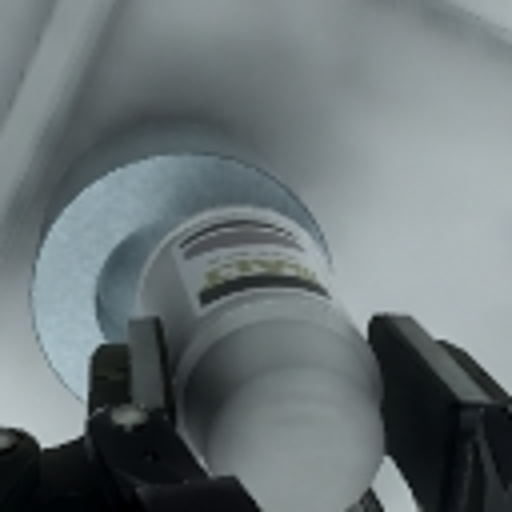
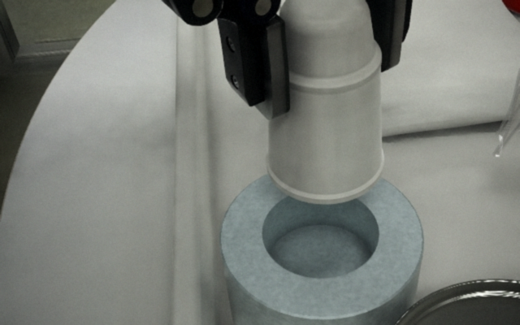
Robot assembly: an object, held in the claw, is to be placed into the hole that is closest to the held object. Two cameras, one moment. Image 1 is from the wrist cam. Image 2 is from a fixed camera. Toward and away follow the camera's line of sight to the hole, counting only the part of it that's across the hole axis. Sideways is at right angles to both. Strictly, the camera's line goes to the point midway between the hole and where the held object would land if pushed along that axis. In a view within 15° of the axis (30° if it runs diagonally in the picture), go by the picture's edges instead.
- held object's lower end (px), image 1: (232, 297)
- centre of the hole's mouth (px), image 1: (181, 300)
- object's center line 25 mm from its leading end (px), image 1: (251, 341)
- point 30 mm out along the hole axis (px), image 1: (193, 347)
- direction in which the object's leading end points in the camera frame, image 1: [0.03, -0.30, 0.95]
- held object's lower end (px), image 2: (324, 162)
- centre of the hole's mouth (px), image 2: (320, 230)
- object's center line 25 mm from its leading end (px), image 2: (324, 112)
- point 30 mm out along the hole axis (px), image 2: (319, 177)
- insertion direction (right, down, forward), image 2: [0.07, 0.73, 0.68]
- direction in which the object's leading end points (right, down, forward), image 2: [0.07, 0.72, 0.69]
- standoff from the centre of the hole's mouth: 24.7 mm
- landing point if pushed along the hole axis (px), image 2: (324, 205)
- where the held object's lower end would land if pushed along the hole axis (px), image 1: (217, 263)

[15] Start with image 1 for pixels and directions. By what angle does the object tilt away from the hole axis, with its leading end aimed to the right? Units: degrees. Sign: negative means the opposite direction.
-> 0

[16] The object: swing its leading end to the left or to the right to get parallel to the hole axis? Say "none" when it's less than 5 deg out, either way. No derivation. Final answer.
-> none

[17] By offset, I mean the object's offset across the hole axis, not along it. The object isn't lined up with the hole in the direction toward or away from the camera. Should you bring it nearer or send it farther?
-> Farther

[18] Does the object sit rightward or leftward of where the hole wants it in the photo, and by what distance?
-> Rightward, 12.4 mm

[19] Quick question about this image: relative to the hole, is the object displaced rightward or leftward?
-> It's displaced rightward.

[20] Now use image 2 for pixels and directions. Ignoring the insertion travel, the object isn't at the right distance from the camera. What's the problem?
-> It's too far from the camera.

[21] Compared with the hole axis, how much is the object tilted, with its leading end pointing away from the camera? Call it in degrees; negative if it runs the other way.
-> 0
